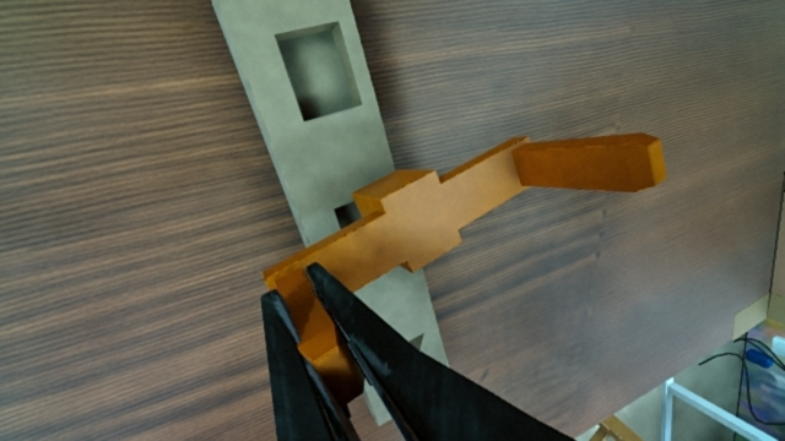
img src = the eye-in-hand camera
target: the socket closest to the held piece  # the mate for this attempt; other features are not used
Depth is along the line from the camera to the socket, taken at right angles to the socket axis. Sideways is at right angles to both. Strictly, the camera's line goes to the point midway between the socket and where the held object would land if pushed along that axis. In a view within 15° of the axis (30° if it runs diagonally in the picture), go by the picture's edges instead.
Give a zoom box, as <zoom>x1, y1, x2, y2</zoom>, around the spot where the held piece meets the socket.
<zoom>210, 80, 490, 360</zoom>
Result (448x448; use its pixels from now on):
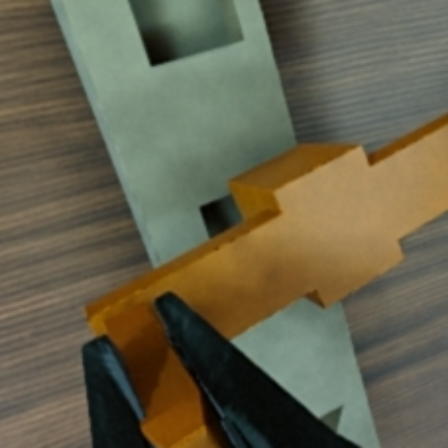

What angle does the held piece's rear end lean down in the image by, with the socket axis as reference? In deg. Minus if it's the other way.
-4
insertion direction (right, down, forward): [-0.39, -0.21, 0.90]

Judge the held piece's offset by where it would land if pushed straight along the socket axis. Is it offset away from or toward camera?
Away

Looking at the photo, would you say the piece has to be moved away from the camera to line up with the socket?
No

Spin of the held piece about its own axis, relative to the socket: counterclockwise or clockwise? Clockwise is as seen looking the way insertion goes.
counterclockwise

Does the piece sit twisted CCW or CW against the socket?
It sits twisted 6° CCW.

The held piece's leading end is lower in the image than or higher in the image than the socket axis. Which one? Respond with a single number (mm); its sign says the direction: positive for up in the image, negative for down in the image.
11

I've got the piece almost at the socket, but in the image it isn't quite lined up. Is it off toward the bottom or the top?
top
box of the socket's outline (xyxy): [198, 174, 312, 309]
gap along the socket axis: 2 mm
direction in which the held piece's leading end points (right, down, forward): [-0.40, -0.13, 0.91]
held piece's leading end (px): [285, 211]
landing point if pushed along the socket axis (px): [283, 210]
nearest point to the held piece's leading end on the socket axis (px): [260, 244]
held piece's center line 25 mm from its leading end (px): [330, 224]
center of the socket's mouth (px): [258, 242]
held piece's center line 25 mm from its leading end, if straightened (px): [329, 232]
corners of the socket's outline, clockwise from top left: [198, 206], [283, 174], [312, 275], [233, 309]
